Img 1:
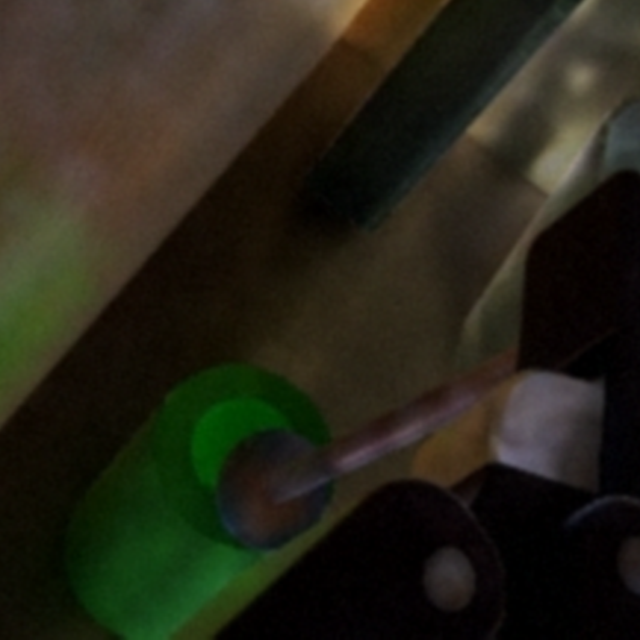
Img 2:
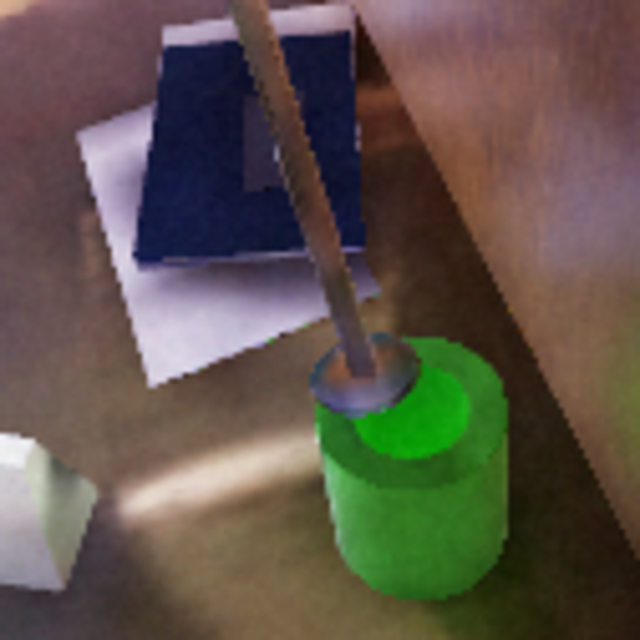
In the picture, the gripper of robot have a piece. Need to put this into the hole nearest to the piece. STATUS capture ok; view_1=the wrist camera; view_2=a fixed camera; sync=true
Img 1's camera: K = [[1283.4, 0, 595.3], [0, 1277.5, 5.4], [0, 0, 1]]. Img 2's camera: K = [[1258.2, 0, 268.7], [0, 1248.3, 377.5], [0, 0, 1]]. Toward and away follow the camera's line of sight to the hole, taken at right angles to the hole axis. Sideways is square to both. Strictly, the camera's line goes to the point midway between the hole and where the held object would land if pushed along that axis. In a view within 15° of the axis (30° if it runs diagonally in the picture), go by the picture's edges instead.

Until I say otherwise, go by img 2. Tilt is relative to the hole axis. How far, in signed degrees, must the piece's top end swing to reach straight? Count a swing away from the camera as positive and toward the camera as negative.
-11°
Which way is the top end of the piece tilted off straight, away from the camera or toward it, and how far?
Away from the camera, 11 degrees
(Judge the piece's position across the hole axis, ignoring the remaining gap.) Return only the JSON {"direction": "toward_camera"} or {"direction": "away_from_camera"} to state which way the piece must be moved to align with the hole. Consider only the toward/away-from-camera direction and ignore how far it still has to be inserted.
{"direction": "toward_camera"}
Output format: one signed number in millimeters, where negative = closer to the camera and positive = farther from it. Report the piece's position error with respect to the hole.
5
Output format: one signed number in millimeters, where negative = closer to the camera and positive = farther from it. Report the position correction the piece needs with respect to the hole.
-5
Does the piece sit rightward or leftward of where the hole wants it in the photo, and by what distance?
Leftward, 7 mm
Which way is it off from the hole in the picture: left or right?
Left
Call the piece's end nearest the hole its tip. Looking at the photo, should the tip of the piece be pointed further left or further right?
It should be pointed further left.
